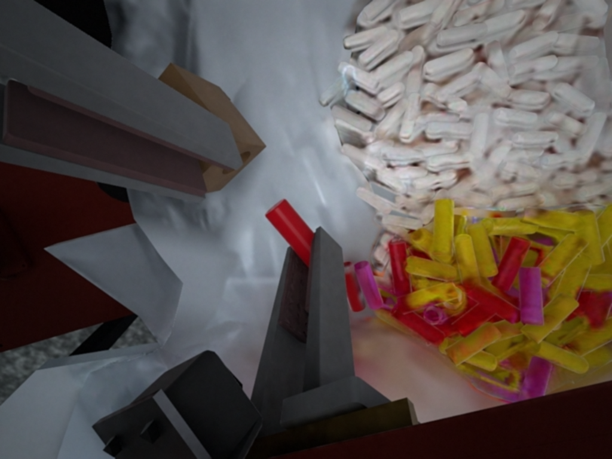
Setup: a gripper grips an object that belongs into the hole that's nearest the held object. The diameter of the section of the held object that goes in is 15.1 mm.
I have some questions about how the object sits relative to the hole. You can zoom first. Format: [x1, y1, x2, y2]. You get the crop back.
[170, 50, 370, 250]
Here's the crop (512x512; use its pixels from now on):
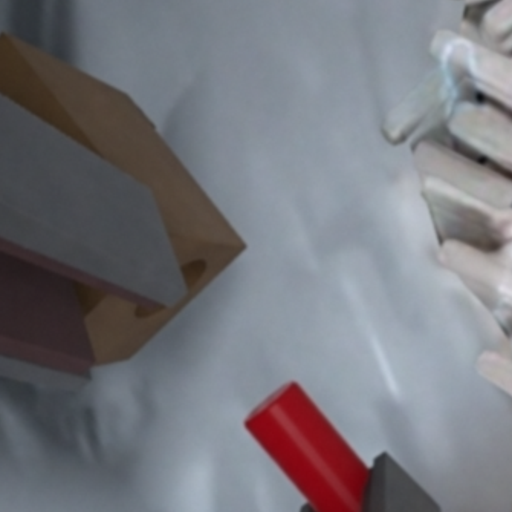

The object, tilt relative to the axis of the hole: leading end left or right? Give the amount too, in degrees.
1° left

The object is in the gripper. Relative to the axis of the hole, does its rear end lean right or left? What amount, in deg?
1° right

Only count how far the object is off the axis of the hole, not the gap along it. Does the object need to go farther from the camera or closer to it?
Farther from the camera, by 7 mm.

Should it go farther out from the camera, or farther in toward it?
Farther out from the camera, 7 mm.

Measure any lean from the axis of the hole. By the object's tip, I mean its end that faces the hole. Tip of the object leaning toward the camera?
Yes
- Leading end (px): (268,400)
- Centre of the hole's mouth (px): (171,289)
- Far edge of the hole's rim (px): (178,298)
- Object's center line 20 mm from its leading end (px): (326,470)
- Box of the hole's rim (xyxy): [134, 259, 206, 318]
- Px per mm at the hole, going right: 4.5
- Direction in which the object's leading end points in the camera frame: [-0.62, -0.75, -0.24]
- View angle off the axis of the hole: 74°
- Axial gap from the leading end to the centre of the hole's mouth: 33 mm
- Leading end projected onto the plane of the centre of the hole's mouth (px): (169,277)
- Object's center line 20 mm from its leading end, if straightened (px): (326,473)
